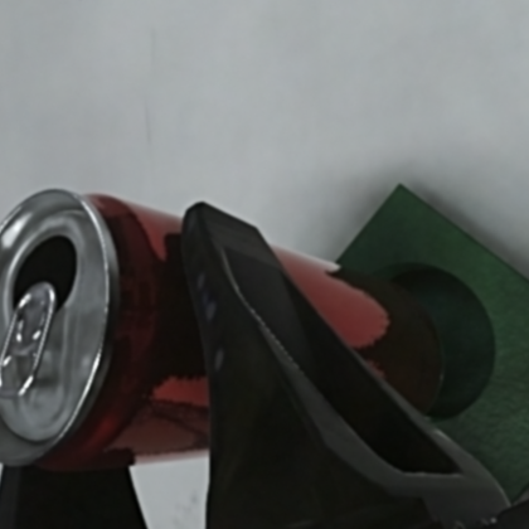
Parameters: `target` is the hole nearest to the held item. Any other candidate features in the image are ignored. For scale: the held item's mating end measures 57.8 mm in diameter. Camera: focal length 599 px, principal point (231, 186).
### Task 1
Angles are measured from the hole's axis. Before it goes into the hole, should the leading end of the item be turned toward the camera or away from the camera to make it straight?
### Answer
away
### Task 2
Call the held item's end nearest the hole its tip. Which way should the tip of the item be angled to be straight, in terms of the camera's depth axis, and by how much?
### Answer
Away from the camera, 10°
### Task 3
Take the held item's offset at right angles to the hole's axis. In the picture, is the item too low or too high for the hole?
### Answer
It's too low in the picture.
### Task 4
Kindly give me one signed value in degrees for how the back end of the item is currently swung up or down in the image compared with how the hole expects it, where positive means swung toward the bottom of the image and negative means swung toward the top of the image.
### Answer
-3°
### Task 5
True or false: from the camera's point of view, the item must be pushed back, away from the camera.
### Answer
False
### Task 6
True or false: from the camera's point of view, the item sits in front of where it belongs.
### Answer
False
